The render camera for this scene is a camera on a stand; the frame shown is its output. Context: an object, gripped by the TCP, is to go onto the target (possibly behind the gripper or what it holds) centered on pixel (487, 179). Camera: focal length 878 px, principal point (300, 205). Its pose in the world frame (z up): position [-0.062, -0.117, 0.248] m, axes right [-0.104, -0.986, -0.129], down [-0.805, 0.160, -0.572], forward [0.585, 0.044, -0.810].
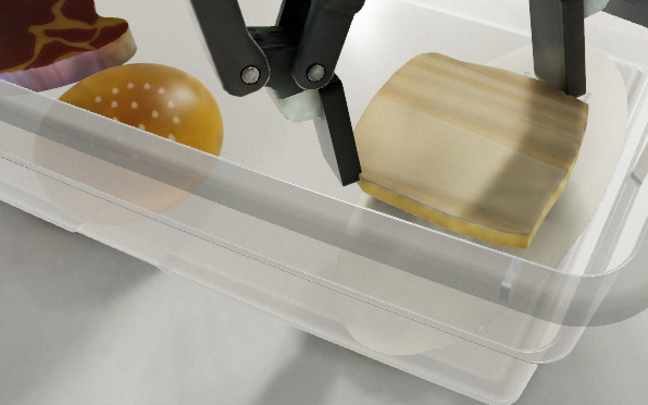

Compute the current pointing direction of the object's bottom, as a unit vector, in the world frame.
[0.00, 0.00, -1.00]

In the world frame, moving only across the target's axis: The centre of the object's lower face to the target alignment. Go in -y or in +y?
-y

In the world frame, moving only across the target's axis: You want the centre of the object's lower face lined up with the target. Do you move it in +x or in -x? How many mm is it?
-x, 3 mm

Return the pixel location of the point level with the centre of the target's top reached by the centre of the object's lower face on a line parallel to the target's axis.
(463, 176)

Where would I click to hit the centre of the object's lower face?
(464, 149)

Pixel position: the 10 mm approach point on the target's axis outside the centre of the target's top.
(489, 161)

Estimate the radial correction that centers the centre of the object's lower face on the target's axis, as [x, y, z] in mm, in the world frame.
[-2.9, -7.6, 0.0]

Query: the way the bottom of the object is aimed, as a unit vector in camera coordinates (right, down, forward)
[0.13, 0.57, 0.81]

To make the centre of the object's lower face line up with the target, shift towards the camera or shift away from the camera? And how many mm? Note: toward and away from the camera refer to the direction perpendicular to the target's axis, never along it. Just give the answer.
towards, 1 mm
